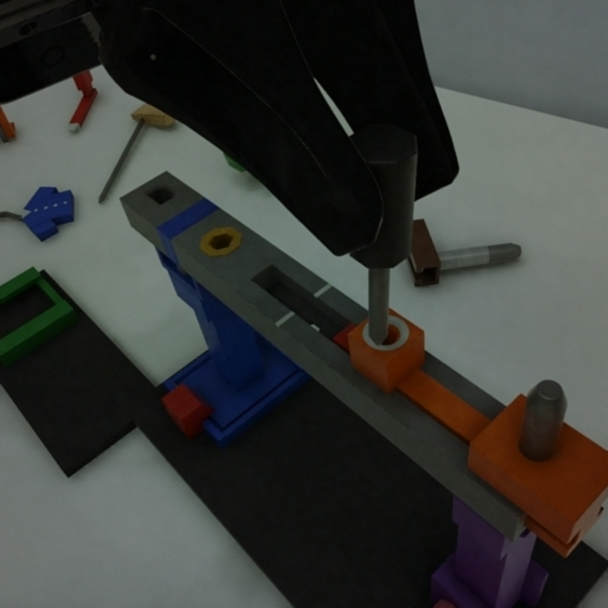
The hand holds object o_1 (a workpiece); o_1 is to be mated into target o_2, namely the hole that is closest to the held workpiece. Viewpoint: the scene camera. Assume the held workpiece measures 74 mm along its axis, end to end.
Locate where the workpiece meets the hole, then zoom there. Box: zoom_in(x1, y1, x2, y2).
zoom_in(290, 260, 470, 440)
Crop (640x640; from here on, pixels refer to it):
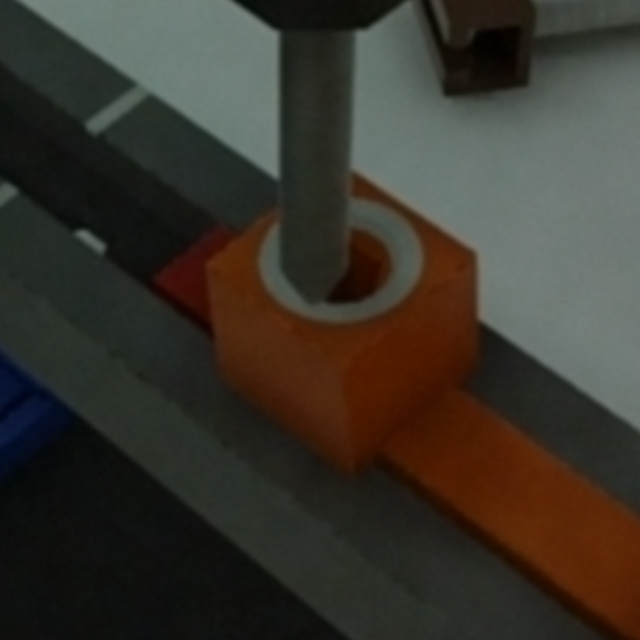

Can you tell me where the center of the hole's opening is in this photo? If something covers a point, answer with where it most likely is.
[340, 258]

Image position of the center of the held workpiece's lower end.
[312, 297]

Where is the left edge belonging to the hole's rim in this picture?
[284, 262]

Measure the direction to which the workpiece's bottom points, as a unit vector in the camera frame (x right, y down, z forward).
[0.07, 0.67, 0.74]

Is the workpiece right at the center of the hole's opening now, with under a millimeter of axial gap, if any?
no

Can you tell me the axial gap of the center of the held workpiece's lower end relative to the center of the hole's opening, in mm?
7 mm

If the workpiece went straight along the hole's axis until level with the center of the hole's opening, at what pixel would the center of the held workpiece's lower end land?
[316, 343]

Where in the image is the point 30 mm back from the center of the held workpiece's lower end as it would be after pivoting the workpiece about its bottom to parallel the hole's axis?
[292, 55]

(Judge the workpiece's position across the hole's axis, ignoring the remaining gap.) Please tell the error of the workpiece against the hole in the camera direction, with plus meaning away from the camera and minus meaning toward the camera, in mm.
-10 mm

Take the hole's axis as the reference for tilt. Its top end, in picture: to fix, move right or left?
left

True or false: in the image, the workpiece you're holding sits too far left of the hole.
True

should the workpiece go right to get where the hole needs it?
yes

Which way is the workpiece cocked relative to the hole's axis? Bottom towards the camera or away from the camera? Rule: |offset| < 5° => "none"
none
